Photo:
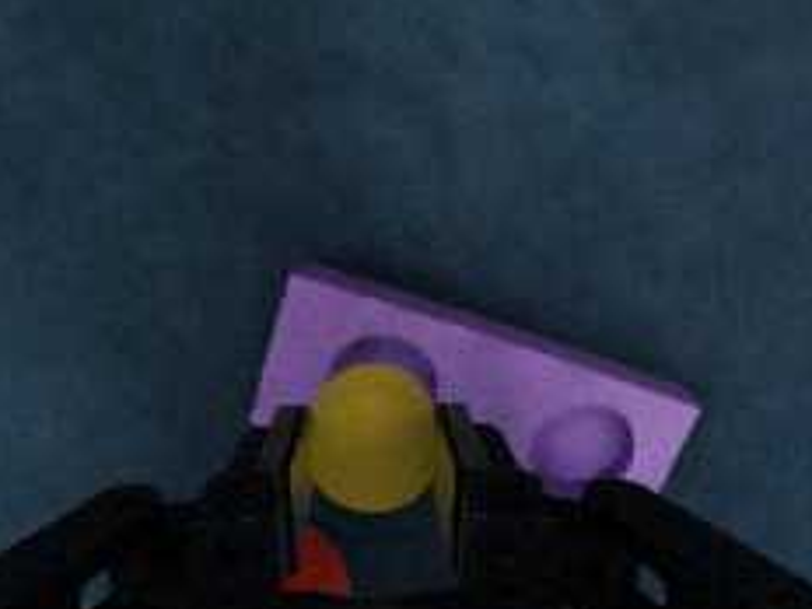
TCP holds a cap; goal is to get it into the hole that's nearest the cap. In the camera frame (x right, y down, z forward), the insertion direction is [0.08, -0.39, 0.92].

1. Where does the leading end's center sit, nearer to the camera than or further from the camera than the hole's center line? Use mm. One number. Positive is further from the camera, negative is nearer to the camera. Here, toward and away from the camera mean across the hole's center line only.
-4.6

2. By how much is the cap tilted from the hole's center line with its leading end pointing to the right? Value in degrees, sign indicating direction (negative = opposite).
-4

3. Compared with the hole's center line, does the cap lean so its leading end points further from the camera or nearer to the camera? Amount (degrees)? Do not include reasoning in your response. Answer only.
2° further

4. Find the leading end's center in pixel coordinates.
(373, 421)

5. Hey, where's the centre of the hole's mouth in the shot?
(381, 389)

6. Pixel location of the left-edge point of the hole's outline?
(324, 379)

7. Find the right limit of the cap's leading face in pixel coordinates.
(434, 430)

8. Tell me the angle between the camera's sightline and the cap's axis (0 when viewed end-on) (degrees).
25

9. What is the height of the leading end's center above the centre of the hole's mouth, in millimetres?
29.7

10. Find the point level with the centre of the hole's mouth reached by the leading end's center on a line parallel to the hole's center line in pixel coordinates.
(382, 374)
